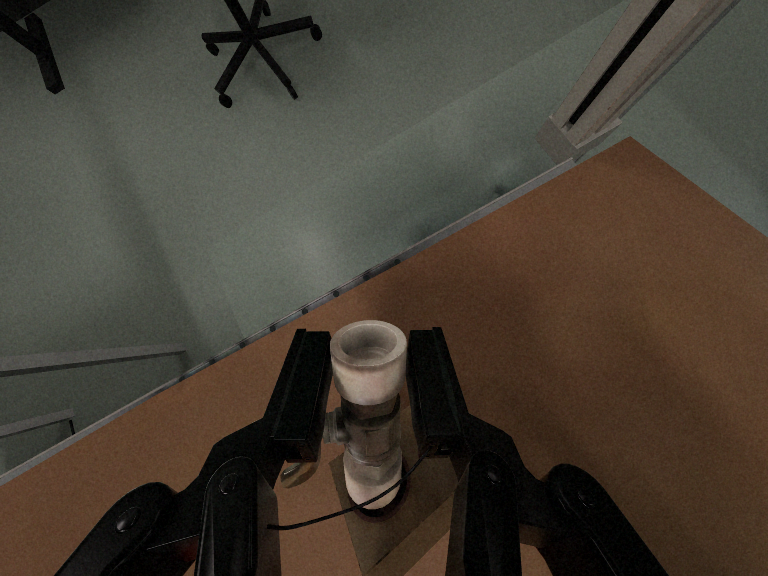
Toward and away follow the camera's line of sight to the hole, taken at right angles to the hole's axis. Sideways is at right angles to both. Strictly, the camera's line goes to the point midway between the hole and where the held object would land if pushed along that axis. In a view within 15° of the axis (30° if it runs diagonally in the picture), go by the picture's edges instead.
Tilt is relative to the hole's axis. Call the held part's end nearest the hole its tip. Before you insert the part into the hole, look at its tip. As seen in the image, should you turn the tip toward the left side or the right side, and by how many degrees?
The right side, 13 degrees
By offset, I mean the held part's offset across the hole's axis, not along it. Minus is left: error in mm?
-2 mm
